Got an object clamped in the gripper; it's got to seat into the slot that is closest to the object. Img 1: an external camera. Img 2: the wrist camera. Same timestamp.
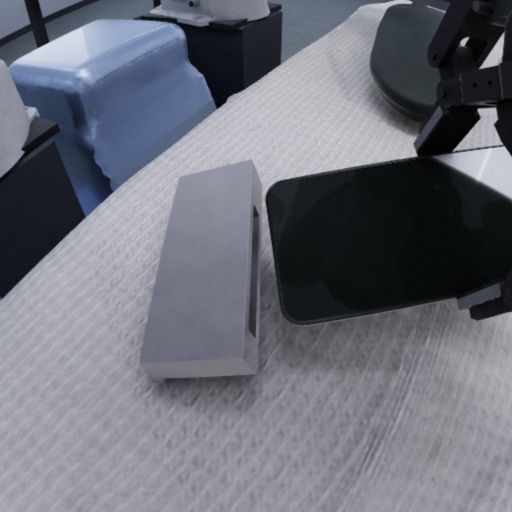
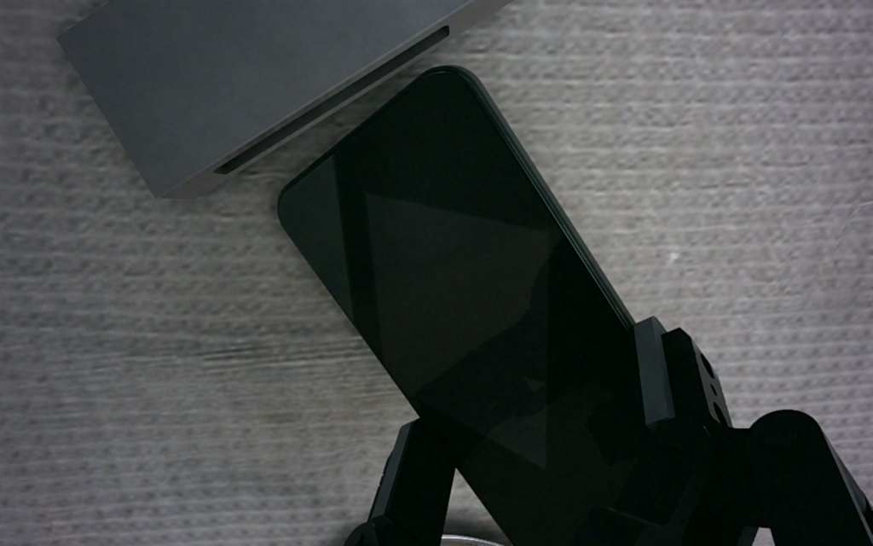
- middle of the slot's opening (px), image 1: (254,264)
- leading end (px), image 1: (273,253)
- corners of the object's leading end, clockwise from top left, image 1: (263,191), (265,197), (282,318), (281,317)
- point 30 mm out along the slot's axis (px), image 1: (312,255)
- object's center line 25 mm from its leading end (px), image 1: (322,244)
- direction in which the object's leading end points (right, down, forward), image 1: [-0.97, 0.17, 0.18]
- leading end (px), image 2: (351,132)
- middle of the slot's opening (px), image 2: (331,103)
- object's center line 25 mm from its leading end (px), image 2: (402,206)
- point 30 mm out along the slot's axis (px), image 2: (384,194)
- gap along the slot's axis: 11.1 mm
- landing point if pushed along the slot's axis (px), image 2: (331,97)
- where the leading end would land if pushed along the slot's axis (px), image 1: (251,256)
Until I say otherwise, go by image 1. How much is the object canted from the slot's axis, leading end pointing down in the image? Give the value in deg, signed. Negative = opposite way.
0
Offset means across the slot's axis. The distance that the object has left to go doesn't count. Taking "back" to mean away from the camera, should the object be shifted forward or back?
back
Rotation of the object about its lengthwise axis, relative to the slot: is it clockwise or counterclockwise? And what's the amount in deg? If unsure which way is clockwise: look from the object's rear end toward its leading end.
22° counterclockwise
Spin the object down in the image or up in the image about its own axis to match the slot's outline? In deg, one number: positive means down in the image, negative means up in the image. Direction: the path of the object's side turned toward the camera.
-22
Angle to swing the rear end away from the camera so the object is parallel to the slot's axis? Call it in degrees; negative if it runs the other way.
-6
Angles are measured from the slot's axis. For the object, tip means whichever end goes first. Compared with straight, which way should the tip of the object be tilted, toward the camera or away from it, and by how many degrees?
Away from the camera, 6°
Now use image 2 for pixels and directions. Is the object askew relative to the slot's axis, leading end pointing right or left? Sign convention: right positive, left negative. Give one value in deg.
-5
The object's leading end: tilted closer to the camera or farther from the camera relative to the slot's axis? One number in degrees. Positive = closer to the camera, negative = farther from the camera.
4
